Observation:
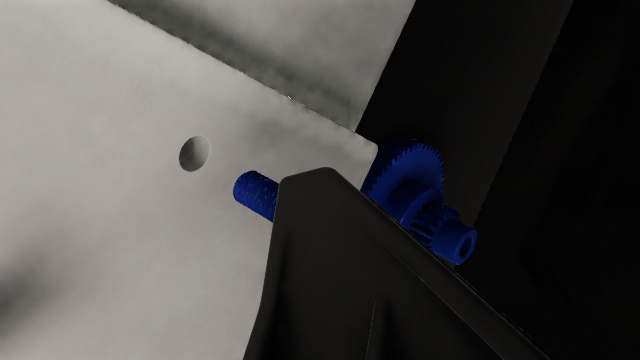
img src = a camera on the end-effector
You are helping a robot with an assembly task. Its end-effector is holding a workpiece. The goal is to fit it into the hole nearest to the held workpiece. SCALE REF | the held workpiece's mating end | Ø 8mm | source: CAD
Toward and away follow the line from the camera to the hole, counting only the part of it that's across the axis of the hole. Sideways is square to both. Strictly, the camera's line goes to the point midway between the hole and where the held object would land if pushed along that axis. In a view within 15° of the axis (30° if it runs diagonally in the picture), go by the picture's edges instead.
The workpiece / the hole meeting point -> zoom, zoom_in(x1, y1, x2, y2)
zoom_in(150, 70, 320, 240)
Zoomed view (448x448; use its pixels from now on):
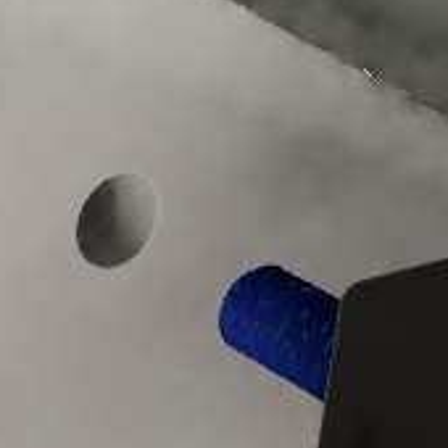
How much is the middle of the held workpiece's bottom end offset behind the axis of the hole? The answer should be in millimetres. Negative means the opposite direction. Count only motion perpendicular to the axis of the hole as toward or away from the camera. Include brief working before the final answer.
Leading end at x=253, y=305, hole at x=119, y=221
Gap along the axis ≈ 17.5 mm
Pushed straight in, it lands at x=127, y=234
Its miss has a component of 14.1 px away from the viewer
Scale that way ≈ 7.98 px/mm
Offset = 14.1 / 7.98 = 1.8 mm
So: 1.8
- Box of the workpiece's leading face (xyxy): [217, 262, 288, 349]
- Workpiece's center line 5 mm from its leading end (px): x=292, y=328
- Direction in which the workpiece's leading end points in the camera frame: [-0.72, -0.37, 0.58]
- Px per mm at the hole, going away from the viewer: 8.1
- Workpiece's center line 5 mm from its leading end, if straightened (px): x=292, y=328
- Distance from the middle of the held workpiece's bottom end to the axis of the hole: 1.9 mm
